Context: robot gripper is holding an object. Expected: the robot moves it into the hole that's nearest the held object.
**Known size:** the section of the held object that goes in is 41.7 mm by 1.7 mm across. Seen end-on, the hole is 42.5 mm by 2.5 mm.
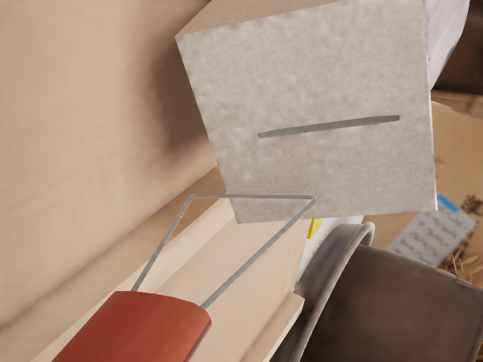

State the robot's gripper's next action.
Tilt the object's rear end 12° right, pivoting on its leading end. Shift the object 15.9 mm right and 18.0 mm towards the camera. Then push it straight in.
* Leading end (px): (251, 194)
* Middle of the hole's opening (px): (325, 126)
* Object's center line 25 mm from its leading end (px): (211, 246)
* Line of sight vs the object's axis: 42°
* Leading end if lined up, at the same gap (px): (319, 158)
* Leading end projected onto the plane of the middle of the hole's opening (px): (262, 161)
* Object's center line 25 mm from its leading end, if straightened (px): (231, 253)
